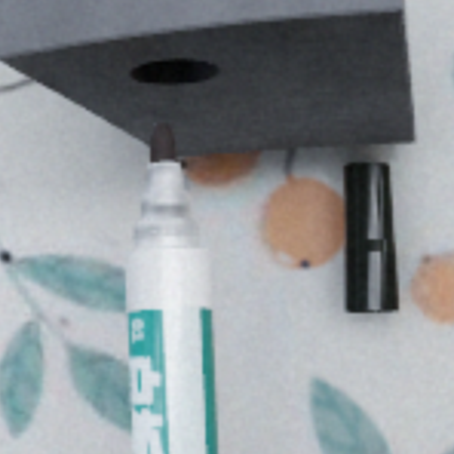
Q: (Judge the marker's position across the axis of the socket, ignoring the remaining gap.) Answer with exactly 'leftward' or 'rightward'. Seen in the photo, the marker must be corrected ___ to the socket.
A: rightward
